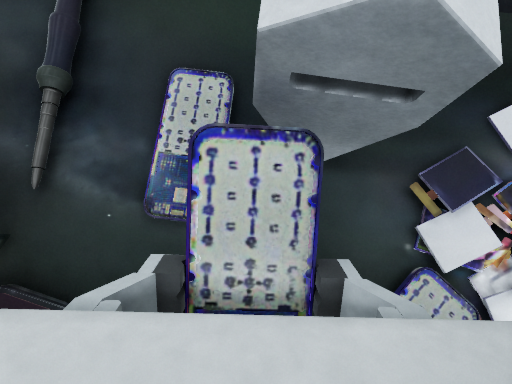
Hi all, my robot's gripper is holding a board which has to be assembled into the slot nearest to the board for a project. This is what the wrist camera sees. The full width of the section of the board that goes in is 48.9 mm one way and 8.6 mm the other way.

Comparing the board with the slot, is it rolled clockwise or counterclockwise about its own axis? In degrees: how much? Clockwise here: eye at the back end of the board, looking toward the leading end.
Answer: Clockwise, 1°
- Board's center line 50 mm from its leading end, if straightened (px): [238, 265]
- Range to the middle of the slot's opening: 12.3 cm
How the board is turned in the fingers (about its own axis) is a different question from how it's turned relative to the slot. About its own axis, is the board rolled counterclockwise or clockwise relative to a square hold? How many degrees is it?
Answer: Clockwise, 1°
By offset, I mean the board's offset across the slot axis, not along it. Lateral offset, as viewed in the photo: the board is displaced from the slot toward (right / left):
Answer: Left
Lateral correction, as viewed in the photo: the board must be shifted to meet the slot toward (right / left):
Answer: Right
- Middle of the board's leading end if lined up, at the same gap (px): [351, 138]
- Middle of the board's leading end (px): [257, 126]
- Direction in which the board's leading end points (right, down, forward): [0.05, -0.99, -0.12]
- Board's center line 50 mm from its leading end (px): [251, 257]
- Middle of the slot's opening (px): [353, 89]
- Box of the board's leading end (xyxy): [203, 122, 310, 129]
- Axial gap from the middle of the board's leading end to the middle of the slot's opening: 20.4 mm
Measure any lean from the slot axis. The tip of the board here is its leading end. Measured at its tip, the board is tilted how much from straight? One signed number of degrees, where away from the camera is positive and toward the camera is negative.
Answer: -20°
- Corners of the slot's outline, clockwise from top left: [291, 72], [425, 90], [410, 104], [287, 87]
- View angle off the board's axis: 84°
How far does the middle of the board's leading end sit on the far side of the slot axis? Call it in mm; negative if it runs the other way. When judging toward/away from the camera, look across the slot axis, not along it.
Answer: -5.1
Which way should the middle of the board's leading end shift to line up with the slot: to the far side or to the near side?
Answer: Far side
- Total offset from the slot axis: 34.7 mm
